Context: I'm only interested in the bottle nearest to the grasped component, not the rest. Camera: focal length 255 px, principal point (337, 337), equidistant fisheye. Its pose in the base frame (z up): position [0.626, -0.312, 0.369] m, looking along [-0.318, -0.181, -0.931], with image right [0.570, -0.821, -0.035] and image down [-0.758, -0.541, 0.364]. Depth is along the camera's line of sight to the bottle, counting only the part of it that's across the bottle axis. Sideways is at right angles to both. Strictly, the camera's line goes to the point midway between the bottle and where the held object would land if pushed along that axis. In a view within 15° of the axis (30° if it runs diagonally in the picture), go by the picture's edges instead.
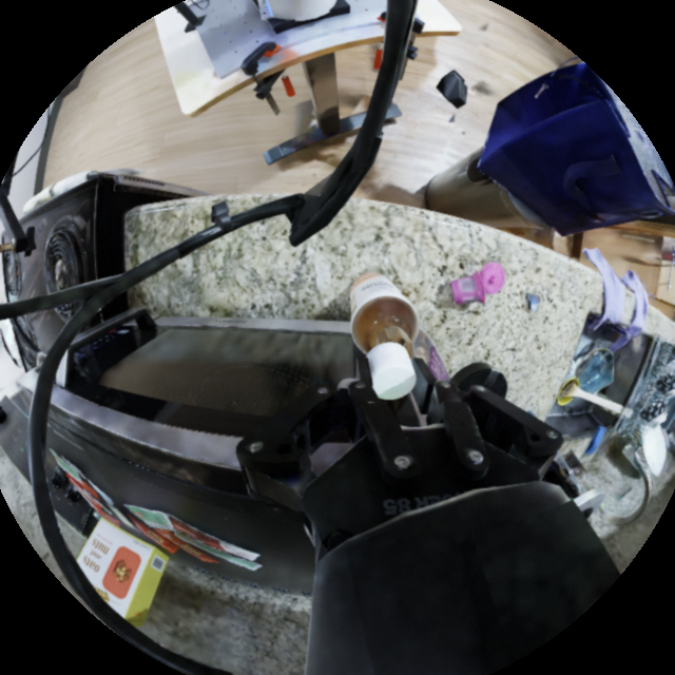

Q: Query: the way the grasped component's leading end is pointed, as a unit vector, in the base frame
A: [0.18, 0.12, -0.98]
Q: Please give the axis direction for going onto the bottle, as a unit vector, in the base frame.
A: [0.00, 0.00, -1.00]
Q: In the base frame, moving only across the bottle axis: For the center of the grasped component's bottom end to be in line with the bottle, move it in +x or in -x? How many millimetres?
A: 6.8 mm +x
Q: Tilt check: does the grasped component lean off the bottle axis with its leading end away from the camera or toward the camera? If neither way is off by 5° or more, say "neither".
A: toward
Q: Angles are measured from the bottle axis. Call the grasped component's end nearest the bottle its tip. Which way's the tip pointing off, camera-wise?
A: Toward the camera.
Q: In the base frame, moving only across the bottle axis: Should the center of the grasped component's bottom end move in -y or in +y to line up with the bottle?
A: -y
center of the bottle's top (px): (396, 352)
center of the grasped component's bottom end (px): (387, 360)
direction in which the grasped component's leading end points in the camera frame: [0.04, -0.56, 0.83]
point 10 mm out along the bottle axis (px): (399, 358)
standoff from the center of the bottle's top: 7.1 mm
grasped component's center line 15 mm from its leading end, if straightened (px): (390, 370)
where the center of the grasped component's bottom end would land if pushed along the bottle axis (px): (385, 355)
